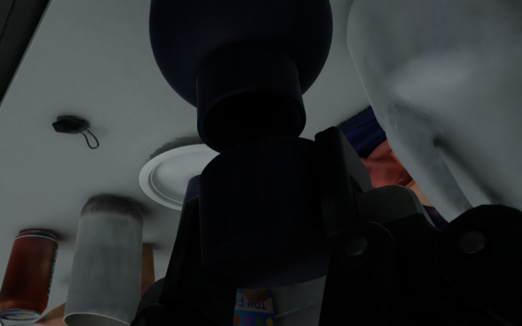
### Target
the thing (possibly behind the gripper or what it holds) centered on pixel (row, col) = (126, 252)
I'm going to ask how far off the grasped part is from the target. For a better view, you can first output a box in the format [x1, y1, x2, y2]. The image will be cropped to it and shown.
[90, 0, 410, 320]
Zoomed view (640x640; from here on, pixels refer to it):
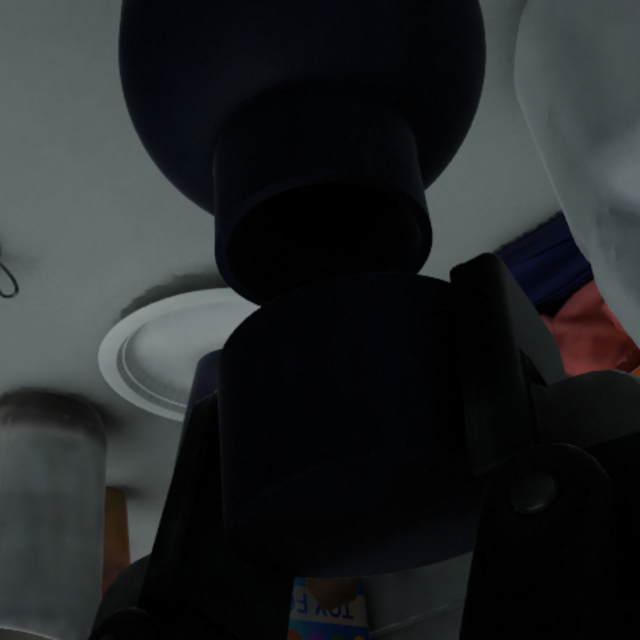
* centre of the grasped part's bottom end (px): (357, 360)
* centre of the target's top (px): (324, 252)
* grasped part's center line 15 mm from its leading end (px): (373, 448)
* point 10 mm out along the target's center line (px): (330, 301)
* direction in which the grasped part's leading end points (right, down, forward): [-0.13, -0.80, 0.58]
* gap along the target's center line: 21.9 mm
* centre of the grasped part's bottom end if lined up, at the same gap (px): (337, 364)
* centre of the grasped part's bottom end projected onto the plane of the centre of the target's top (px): (343, 248)
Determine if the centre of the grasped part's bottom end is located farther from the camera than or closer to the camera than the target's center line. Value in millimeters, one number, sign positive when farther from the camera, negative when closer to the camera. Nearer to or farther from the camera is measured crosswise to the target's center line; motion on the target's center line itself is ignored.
-0.6
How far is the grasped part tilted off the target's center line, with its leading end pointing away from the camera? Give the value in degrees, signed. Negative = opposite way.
2
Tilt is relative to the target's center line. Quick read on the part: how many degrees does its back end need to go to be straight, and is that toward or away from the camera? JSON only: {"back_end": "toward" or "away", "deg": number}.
{"back_end": "away", "deg": 2}
